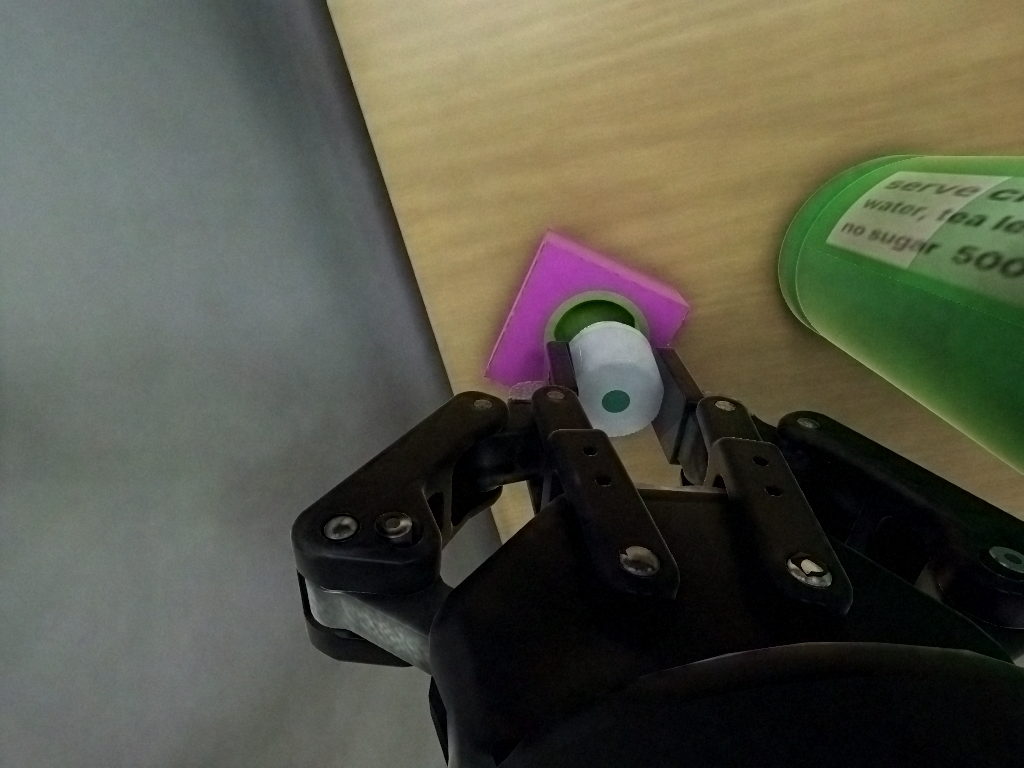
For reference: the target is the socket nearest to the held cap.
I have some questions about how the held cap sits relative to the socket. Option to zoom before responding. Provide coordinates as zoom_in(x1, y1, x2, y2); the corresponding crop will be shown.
zoom_in(480, 230, 670, 420)
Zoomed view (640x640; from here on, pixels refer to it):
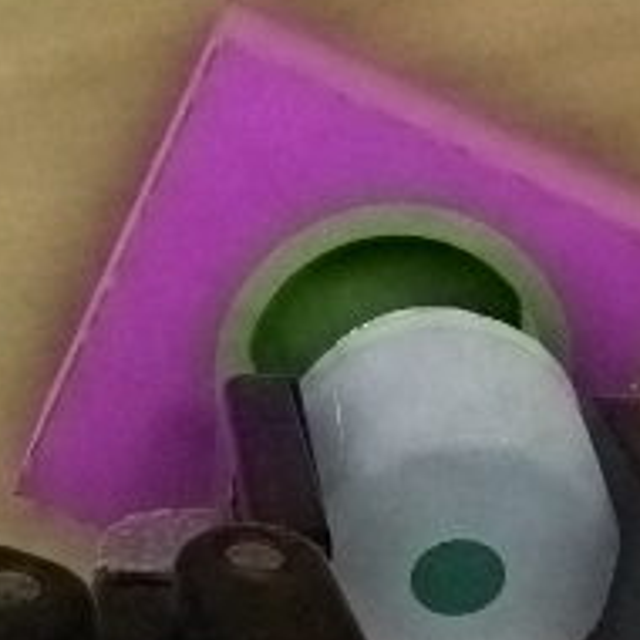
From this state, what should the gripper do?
Swing the held cap's back end 11.0° toward the camera, pivoting on its leading end. Shift the held cap 2.4 mm left and 2.5 mm toward the camera. Then guide it straight in.
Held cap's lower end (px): (421, 414)
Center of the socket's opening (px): (391, 378)
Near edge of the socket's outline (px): (365, 238)
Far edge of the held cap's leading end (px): (438, 513)
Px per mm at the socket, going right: 9.4
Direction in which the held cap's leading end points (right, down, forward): [0.04, -0.57, 0.82]
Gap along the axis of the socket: 5.7 mm
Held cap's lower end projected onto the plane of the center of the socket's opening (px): (417, 396)
